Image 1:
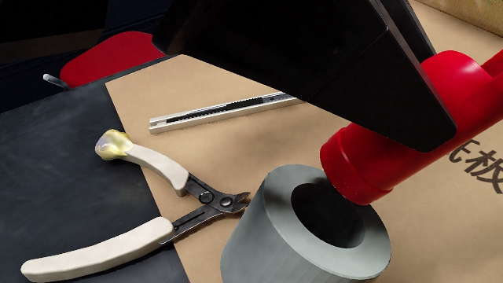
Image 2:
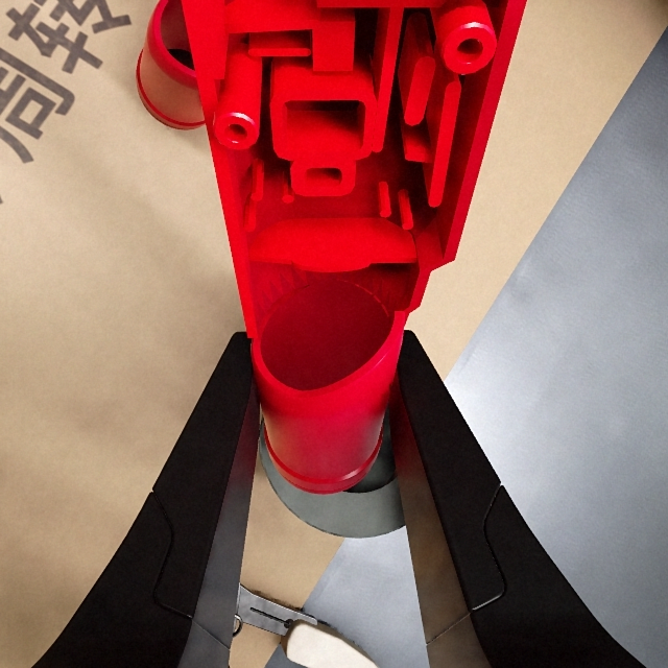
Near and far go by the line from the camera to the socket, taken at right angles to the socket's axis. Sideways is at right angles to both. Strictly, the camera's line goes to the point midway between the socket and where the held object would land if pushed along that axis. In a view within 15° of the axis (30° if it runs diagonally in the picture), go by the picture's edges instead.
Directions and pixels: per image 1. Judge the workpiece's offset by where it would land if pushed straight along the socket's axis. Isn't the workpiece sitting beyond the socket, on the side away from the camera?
Yes
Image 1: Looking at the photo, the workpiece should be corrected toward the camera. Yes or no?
Yes
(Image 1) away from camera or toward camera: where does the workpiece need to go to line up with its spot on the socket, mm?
toward camera, 8.6 mm
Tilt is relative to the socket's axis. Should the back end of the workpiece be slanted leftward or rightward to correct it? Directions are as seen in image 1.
It should be slanted leftward.
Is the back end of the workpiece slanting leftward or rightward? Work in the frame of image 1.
It slants rightward.
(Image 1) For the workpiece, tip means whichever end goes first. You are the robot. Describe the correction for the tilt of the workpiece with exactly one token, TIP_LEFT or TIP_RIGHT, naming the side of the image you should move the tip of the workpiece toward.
TIP_RIGHT
